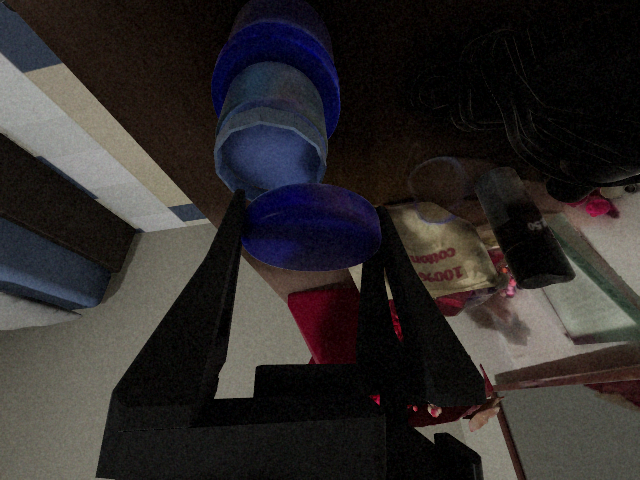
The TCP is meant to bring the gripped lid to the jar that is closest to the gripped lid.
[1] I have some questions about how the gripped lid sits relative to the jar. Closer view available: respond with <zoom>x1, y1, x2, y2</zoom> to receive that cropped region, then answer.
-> <zoom>170, 80, 440, 350</zoom>
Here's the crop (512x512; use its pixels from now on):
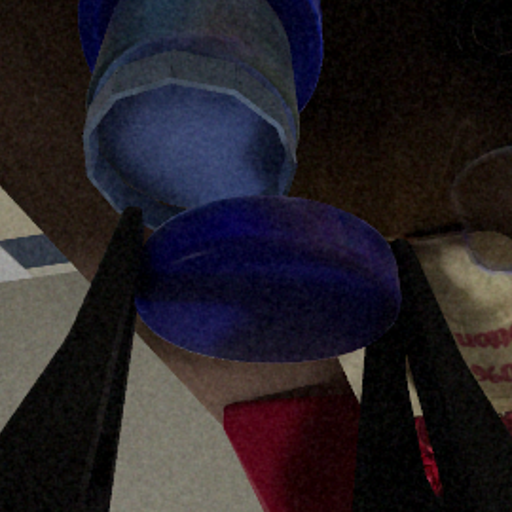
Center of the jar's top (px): (192, 172)
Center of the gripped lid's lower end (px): (267, 271)
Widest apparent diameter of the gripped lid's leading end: 249 px
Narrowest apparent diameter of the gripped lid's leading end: 133 px
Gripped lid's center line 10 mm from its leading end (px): (267, 308)
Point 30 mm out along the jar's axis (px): (185, 267)
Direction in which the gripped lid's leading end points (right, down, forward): [-0.02, -0.88, 0.47]
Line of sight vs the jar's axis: 44.1°
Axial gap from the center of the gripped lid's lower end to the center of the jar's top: 28.1 mm
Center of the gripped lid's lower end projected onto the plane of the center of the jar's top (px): (264, 185)

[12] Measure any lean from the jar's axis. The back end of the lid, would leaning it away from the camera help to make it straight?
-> No

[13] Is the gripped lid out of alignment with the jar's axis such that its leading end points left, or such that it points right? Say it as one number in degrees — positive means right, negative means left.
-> 1.0

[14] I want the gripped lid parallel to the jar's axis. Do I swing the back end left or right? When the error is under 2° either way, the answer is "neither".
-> neither

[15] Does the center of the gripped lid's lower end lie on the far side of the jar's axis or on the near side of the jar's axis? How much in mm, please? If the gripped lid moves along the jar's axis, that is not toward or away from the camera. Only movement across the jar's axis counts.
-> Far side, 3.0 mm

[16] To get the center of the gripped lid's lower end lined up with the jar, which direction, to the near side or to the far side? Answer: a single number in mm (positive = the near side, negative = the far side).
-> 3.0
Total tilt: 3.8°
